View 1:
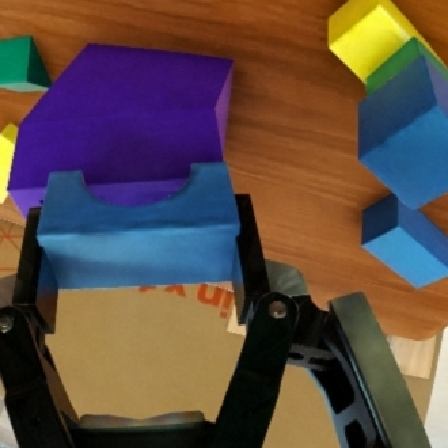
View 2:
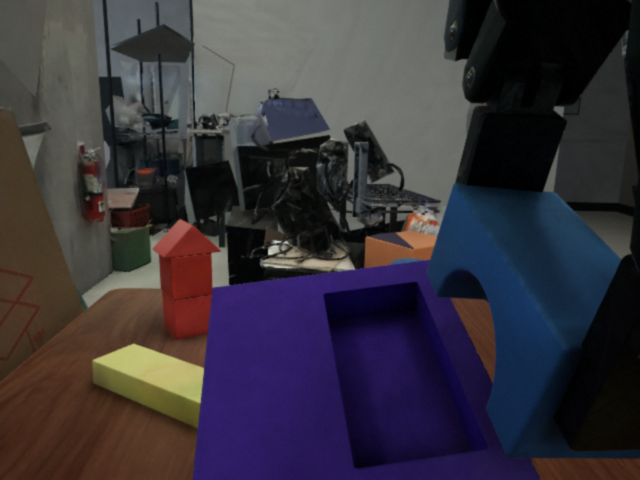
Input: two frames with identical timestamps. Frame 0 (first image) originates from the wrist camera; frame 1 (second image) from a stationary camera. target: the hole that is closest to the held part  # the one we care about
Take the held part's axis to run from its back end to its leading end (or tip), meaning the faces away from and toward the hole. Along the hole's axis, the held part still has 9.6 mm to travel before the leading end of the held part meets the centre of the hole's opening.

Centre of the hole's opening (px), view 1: (118, 214)
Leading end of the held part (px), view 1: (140, 196)
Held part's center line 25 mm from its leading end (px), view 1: (140, 251)
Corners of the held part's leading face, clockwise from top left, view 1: (49, 171), (227, 160), (222, 218), (66, 227)
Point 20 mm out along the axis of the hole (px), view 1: (118, 257)
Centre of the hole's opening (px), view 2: (391, 357)
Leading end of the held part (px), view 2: (513, 349)
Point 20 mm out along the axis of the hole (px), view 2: (391, 300)
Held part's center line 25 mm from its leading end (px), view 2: (552, 266)
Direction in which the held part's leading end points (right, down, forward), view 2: [-0.14, 0.84, 0.53]
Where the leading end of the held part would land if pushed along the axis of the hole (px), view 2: (509, 376)
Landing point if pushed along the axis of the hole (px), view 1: (140, 174)
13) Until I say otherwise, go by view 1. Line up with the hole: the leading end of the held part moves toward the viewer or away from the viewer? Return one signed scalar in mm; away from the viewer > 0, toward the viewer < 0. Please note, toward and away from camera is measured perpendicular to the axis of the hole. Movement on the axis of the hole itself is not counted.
28.9
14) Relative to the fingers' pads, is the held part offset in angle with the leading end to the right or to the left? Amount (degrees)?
0°
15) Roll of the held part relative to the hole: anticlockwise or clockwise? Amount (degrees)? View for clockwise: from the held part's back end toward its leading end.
Clockwise, 1°
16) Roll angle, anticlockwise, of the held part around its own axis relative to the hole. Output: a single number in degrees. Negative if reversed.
-1
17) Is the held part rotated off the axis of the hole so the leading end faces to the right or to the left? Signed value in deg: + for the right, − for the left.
1
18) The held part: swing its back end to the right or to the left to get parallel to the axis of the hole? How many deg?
Right, 1°
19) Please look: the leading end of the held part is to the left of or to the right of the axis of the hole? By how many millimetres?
Right, 8.4 mm
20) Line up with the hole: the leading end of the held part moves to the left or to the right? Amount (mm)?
Left, 8.4 mm
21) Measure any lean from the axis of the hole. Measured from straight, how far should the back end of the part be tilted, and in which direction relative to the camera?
13°, away from the camera
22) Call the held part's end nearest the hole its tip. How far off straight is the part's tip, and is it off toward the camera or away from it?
13°, away from the camera
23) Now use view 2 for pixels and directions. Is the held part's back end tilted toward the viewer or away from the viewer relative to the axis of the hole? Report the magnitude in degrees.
Away, 4°
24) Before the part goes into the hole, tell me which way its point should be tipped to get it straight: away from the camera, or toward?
Away
